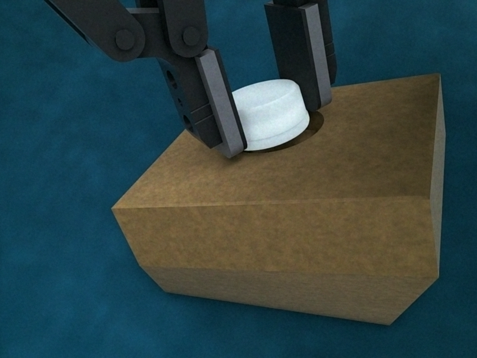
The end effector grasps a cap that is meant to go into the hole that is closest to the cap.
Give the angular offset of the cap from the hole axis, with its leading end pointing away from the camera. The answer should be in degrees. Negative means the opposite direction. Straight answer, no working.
0

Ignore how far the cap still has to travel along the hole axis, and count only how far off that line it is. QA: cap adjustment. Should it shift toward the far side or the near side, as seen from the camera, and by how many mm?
Far side, 3.1 mm

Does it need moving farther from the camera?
Yes.

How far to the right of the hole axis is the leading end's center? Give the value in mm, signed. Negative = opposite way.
-3.0

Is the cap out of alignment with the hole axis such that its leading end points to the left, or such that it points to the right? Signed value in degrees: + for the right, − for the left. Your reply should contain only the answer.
1
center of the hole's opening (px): (277, 129)
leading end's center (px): (269, 131)
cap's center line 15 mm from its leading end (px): (257, 94)
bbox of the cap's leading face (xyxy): [229, 111, 310, 152]
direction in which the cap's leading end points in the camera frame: [0.30, 0.83, 0.47]
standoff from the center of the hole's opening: 1.5 mm
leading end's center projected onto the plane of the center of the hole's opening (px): (270, 134)
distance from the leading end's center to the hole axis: 4.3 mm
